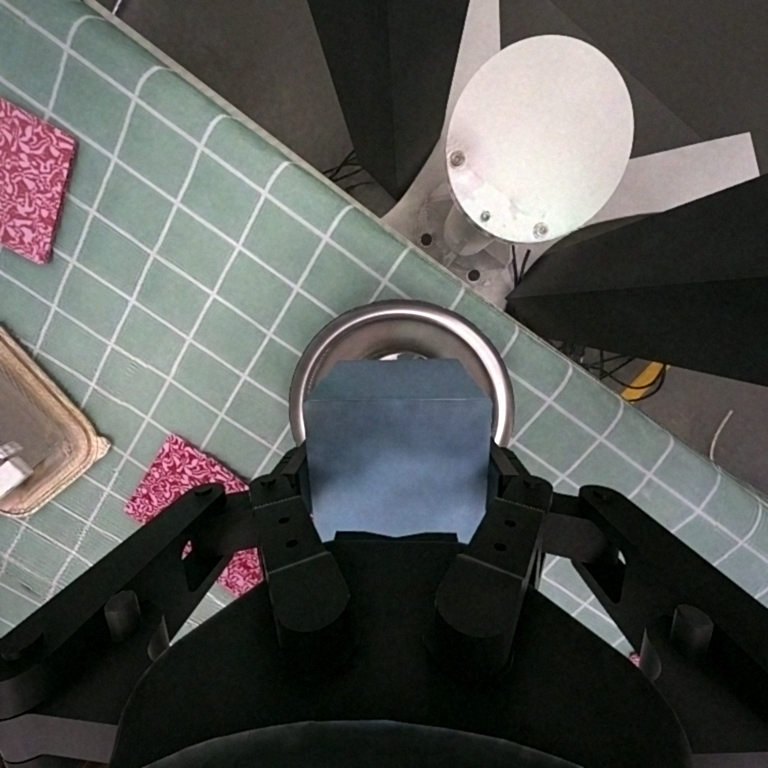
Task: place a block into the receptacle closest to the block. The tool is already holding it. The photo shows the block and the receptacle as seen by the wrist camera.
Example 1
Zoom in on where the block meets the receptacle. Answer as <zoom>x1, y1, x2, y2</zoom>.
<zoom>230, 170, 630, 570</zoom>
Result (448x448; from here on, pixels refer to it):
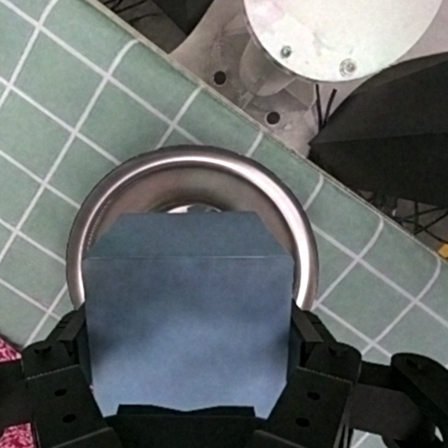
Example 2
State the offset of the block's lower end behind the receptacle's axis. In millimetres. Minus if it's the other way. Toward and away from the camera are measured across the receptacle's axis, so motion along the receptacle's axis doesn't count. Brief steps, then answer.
Leading end at (188, 278), receptacle at (190, 275)
Gap along the axis ≈ 5.9 mm
Pushed straight in, it lands at (188, 275)
Its miss has a component of 0.2 px toward the viewer
Scale that way ≈ 1.79 px/mm
Offset = 0.2 / 1.79 = 0.1 mm
Answer: -0.1
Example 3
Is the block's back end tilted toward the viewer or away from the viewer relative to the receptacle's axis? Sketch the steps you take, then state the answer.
If it were straight, the block would be seen about 19° from end-on
It's seen about 23° from end-on
Its back end leans 23 - 19 = 4° away from the viewer, so its leading end points toward the viewer
Answer: Away
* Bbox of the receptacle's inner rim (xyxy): [69, 149, 313, 383]
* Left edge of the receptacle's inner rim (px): (68, 270)
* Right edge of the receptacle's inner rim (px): (316, 280)
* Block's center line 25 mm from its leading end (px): (188, 300)
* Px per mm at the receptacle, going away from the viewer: 1.8
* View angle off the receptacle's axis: 19 degrees
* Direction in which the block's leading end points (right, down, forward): [0.04, -0.28, 0.96]
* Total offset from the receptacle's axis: 0.6 mm
